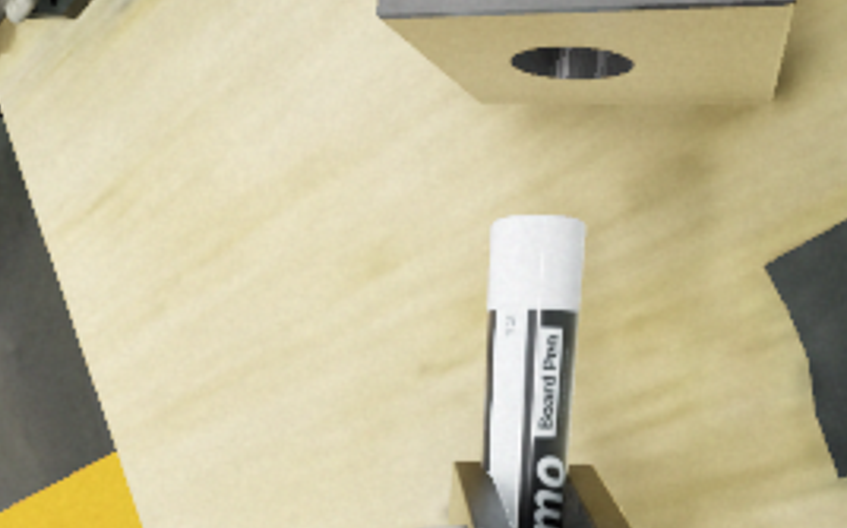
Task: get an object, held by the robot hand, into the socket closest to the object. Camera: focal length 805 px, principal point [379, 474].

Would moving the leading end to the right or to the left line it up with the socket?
right
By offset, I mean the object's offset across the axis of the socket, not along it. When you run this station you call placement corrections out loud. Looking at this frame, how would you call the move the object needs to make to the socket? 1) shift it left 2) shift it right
2
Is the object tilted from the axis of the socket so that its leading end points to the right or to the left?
left
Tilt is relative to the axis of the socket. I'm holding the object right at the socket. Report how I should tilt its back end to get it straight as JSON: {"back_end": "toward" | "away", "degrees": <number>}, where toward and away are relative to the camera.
{"back_end": "away", "degrees": 6}
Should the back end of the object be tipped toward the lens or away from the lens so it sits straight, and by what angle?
Away from the lens, 6°
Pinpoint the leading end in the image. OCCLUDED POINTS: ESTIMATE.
[538, 222]
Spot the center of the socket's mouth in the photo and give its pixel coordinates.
[571, 64]
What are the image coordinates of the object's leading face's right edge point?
[586, 223]
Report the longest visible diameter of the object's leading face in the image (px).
95 px
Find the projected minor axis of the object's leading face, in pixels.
17 px
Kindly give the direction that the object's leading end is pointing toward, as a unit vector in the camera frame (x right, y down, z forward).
[0.04, -0.99, -0.13]
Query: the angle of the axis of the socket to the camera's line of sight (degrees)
76°
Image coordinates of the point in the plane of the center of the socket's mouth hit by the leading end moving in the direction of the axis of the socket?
[558, 66]
